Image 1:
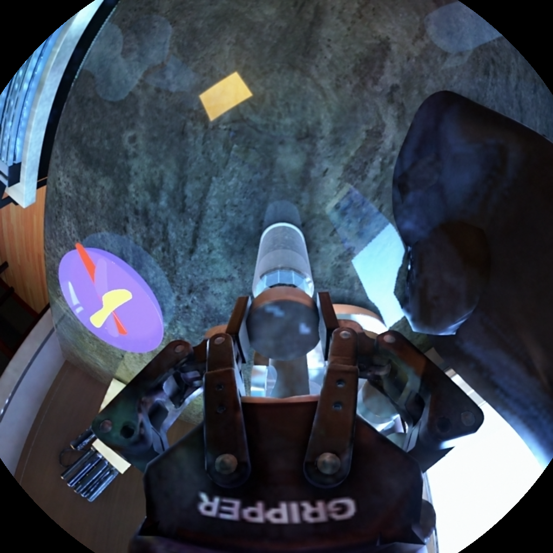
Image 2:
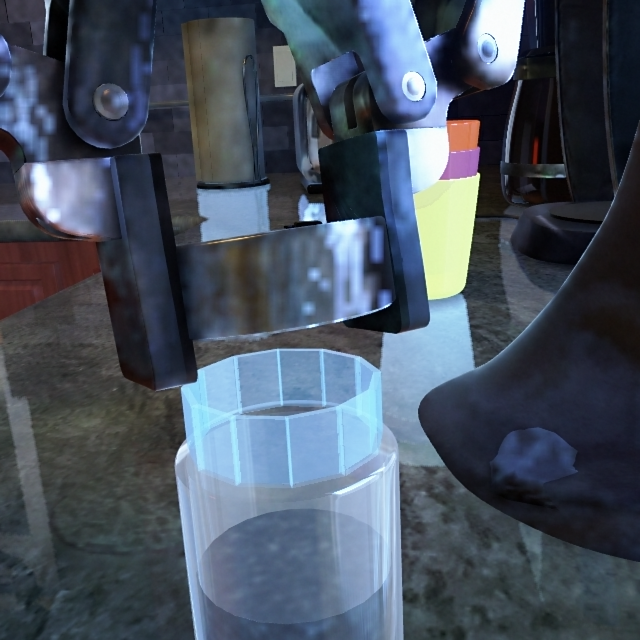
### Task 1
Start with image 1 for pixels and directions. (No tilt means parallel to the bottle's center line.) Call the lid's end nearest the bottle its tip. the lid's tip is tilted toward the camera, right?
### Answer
no
